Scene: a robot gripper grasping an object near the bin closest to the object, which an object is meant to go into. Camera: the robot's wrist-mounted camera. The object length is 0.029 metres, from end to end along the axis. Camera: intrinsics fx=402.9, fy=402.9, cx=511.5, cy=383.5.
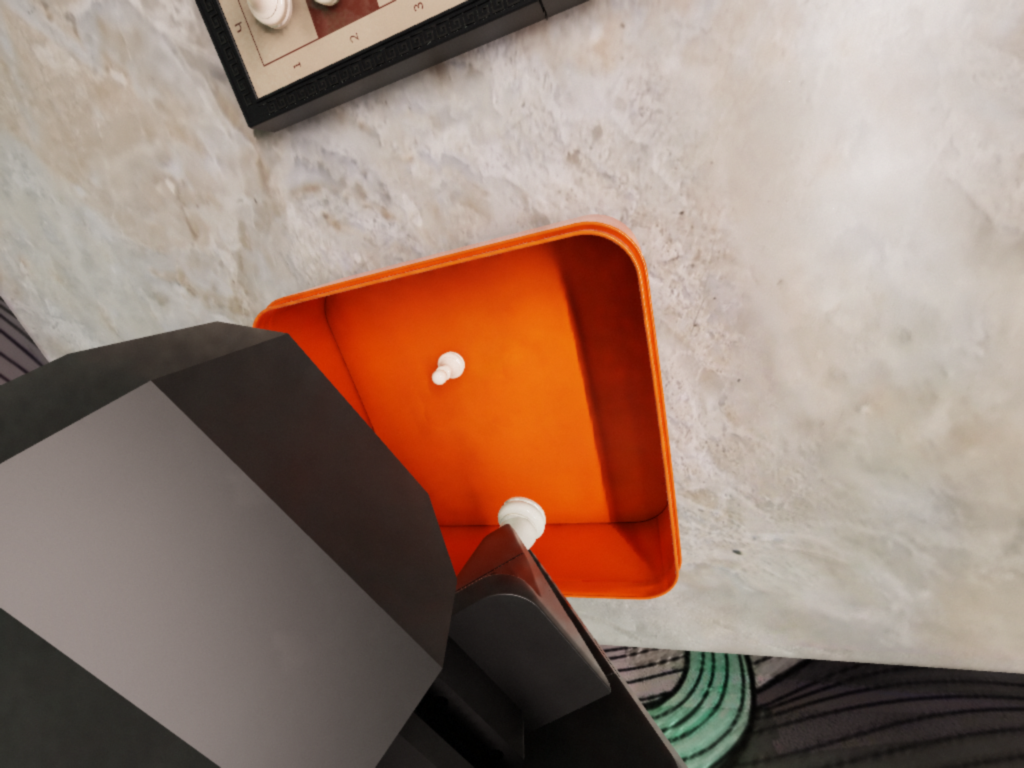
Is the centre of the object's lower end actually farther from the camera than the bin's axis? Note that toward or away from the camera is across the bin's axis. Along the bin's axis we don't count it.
no

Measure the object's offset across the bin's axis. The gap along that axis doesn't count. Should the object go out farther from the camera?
Yes

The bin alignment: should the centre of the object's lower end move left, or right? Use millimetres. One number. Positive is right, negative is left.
-32

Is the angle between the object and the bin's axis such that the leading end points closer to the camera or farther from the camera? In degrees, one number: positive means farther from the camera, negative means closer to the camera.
-5

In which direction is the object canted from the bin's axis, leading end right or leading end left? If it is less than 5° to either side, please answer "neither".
neither

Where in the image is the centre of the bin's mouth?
(465, 462)

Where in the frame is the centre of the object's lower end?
(524, 513)

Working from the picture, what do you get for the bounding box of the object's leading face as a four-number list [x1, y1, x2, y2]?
[502, 495, 546, 529]

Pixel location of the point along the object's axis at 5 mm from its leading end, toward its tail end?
(520, 522)

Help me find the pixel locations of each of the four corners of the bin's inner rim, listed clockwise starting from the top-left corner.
(238, 316), (633, 220), (681, 600), (377, 589)

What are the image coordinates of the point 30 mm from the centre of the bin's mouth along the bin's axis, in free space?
(441, 505)

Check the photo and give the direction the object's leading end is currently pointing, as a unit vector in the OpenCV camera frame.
[0.30, -0.47, 0.83]

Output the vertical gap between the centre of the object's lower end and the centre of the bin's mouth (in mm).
33

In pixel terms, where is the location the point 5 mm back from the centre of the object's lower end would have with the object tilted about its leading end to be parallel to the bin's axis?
(521, 522)

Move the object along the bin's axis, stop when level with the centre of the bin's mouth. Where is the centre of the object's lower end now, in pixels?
(539, 462)
